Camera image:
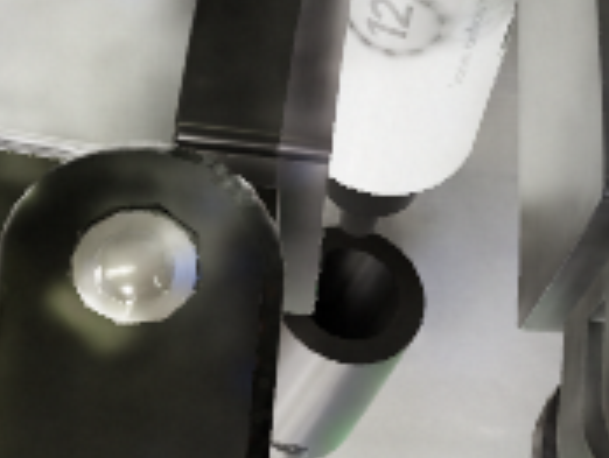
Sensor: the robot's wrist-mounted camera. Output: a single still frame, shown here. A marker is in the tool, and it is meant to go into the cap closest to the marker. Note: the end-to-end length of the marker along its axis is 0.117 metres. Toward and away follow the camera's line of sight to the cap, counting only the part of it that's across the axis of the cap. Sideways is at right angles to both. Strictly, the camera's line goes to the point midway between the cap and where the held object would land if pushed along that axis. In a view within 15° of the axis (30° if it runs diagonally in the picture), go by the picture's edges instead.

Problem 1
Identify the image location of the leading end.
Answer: (356, 228)

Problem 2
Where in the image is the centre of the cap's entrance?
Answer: (350, 293)

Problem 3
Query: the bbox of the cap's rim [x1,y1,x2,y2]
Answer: [300, 248, 399, 340]

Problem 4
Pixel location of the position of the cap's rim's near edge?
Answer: (326, 333)

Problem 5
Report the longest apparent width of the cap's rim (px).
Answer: 103 px

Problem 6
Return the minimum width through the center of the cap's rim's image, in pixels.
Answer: 88 px

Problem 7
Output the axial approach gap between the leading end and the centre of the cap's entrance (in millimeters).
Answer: 10 mm

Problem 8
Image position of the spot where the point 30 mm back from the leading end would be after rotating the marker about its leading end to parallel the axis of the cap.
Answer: (452, 59)

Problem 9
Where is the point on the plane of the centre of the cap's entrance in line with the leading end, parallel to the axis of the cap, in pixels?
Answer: (330, 271)

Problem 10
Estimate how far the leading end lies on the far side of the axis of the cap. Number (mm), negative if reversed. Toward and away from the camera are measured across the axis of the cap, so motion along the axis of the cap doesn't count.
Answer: 1

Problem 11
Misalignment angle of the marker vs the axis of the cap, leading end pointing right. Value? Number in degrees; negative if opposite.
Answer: 7

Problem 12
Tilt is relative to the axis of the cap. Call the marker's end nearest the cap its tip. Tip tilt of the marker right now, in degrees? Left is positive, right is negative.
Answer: -7°
